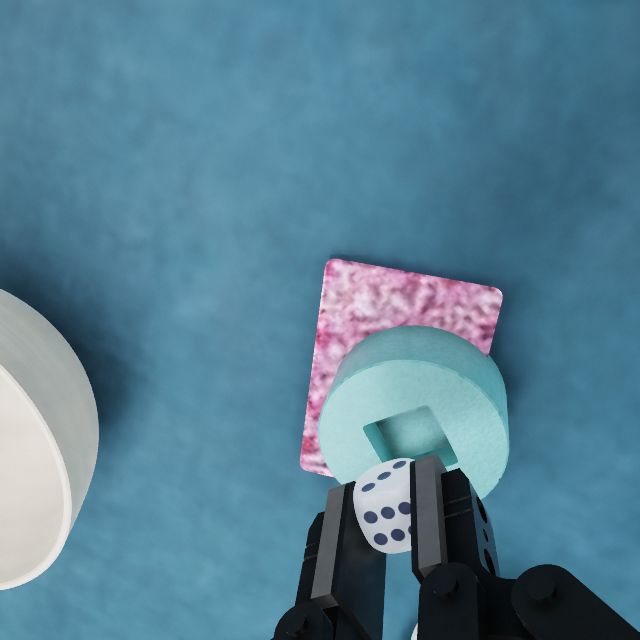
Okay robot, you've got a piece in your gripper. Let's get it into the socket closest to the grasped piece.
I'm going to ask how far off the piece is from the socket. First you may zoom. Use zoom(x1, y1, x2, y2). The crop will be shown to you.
zoom(280, 380, 490, 590)
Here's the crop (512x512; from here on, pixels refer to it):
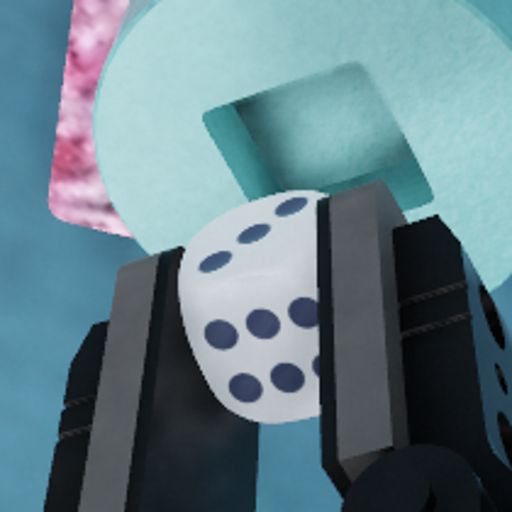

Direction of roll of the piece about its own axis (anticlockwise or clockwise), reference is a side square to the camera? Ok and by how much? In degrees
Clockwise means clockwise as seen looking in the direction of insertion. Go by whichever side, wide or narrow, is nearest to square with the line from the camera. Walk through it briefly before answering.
Across its leading end, its midline runs from [221, 281] to [365, 239]
Square to the camera, that would run from [215, 244] to [370, 276]
So it's rolled about 31° anticlockwise
=> 31 degrees anticlockwise

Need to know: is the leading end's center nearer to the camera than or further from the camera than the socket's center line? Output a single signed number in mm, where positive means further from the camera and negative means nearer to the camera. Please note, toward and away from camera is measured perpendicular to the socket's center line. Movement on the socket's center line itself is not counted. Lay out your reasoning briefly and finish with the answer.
Leading end at [292, 260], socket at [317, 157]
Gap along the axis ≈ 20.2 mm
Pushed straight in, it lands at [310, 155]
Its miss has a component of 0.6 px nearer to the camera
Scale that way ≈ 6.62 px/mm
Offset = 0.6 / 6.62 = 0.1 mm
=> -0.1

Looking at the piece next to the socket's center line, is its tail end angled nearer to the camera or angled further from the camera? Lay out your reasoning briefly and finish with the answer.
Leading end at [292, 260]
10 mm back along its center line: [284, 308]
If it were straight, that would be at [282, 320]
The difference has a component of 11.2 px nearer to the camera
At about 7.23 px/mm, that's 11.2 / 7.23 = 1.5 mm
Its tail end leans asin(1.5 / 10) = 9° that way, so its leading end points further from the camera
=> nearer

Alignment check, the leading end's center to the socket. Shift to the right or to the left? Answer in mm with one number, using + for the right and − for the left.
0.9

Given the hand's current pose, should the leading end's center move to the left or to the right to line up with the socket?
right

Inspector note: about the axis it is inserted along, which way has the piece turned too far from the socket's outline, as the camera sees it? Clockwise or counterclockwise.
clockwise

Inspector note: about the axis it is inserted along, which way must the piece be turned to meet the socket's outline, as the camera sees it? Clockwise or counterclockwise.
counterclockwise

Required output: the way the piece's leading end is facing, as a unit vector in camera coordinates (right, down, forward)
[0.20, -0.28, 0.94]

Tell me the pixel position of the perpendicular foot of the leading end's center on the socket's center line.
[300, 262]
